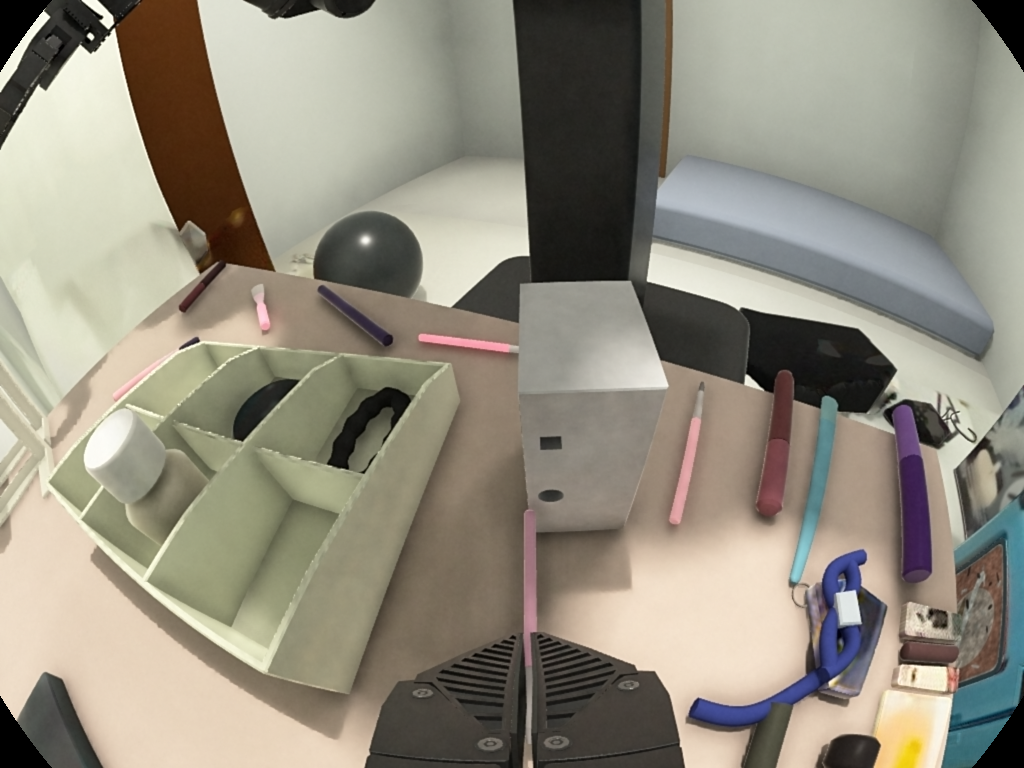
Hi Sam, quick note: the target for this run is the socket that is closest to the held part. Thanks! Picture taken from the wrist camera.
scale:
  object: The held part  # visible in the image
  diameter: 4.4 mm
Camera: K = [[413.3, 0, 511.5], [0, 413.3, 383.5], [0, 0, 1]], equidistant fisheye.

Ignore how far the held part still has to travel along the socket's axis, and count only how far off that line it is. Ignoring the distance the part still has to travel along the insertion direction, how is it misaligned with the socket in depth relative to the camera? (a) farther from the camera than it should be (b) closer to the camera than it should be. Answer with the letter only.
a
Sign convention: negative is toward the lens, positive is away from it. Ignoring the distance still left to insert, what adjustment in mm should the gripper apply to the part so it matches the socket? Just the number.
-8
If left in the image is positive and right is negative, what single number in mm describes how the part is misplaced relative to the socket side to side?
+8 mm
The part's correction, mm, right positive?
8 mm
